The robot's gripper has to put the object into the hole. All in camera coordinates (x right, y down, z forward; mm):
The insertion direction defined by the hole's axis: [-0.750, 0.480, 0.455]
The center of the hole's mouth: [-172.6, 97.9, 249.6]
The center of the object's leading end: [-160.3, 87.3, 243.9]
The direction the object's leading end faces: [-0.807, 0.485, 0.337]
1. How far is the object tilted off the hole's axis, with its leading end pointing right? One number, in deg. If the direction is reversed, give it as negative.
-6

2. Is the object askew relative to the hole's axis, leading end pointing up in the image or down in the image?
down

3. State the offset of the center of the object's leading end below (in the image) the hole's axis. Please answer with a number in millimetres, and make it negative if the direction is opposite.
-3.1
